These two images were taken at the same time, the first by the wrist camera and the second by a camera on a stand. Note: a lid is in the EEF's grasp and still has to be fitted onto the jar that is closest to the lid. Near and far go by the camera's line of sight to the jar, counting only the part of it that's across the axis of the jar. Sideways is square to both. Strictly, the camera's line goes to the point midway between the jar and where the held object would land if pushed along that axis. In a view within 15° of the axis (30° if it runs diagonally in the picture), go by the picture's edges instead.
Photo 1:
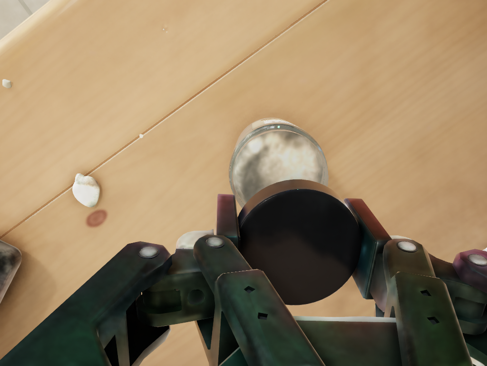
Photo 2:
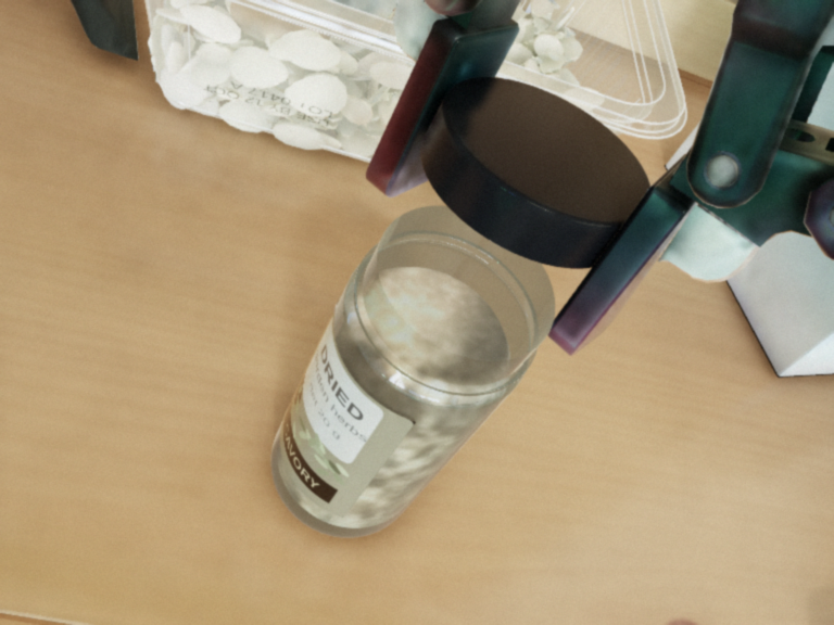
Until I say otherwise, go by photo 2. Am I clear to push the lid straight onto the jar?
Not yet. Tilt the lid's back end 8.1° towards the camera, pivoting on its leading end. Shift the lid 20 mm towards the camera. Then push it straight on.
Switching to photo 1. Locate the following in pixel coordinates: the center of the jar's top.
(280, 179)
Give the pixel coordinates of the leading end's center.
(293, 236)
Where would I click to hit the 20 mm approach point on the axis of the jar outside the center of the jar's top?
(284, 190)
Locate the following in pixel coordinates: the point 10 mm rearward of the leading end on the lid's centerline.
(298, 249)
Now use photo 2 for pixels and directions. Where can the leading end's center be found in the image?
(524, 189)
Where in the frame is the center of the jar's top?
(469, 278)
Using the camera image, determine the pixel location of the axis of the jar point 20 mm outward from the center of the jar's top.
(515, 206)
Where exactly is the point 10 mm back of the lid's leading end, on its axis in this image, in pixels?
(548, 148)
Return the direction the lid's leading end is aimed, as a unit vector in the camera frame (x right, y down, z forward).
[-0.37, 0.66, 0.65]
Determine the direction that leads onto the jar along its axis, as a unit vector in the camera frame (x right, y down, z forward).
[-0.34, 0.56, 0.75]
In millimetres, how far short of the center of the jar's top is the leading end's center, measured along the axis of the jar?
9 mm
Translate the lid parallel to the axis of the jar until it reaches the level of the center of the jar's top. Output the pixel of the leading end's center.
(504, 219)
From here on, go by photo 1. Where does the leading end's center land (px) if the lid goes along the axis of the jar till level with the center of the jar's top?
(291, 229)
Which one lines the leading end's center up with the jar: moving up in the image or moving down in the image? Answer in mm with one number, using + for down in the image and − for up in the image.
-19
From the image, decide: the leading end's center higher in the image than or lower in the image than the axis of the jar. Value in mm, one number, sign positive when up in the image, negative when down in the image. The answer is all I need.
-19
